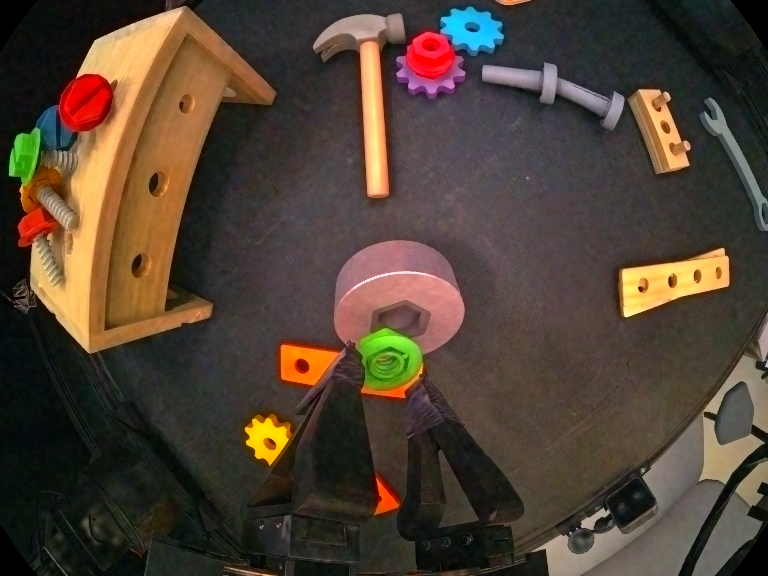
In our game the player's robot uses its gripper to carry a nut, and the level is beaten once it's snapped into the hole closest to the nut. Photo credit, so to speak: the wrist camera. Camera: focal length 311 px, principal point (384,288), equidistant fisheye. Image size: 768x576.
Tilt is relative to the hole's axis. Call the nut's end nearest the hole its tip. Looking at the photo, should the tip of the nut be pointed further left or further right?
It should be pointed further right.
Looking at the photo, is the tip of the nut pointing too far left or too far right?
It's pointing too far left.
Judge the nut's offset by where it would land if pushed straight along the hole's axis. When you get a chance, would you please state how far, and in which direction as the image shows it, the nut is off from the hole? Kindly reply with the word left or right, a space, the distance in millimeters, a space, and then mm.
left 10 mm
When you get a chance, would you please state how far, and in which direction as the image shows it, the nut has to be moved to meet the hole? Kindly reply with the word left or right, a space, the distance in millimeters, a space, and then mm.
right 10 mm
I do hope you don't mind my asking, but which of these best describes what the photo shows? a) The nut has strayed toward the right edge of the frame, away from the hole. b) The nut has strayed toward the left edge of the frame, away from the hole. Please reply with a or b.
b
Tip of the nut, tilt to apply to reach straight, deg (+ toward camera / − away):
15.3°
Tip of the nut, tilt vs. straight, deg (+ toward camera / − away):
-15.3°
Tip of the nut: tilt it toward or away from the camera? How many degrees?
Toward, 15.3°
